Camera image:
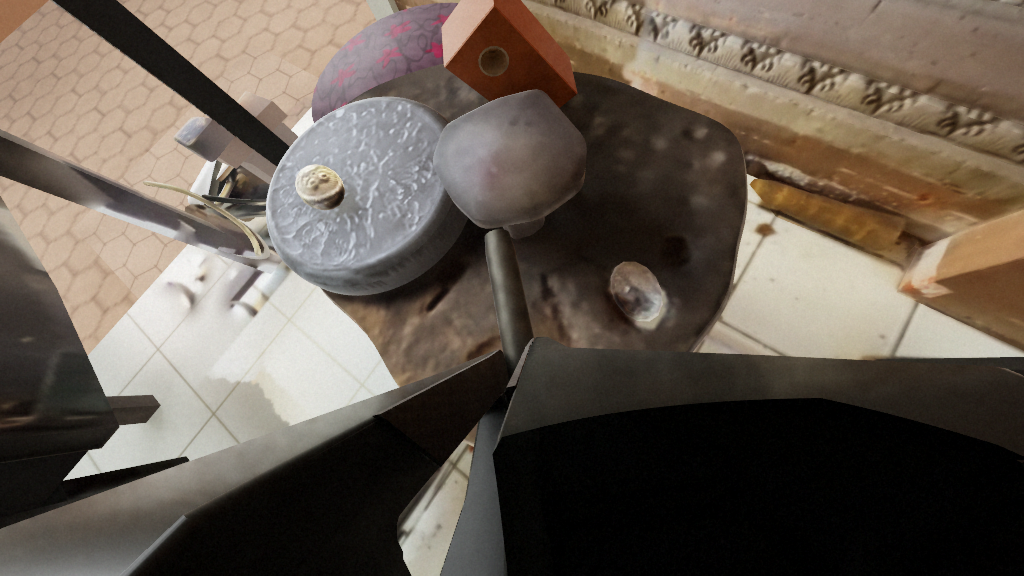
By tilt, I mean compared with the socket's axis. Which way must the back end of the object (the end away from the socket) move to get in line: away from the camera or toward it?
Away from the camera
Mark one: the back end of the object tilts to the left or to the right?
right
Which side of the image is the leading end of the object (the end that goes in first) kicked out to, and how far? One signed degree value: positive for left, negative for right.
5°
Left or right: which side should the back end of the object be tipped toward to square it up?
Left
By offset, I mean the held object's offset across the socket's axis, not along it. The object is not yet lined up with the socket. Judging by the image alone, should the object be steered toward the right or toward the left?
Toward the right
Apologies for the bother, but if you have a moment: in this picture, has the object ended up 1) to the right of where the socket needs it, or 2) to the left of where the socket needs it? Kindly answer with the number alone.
2
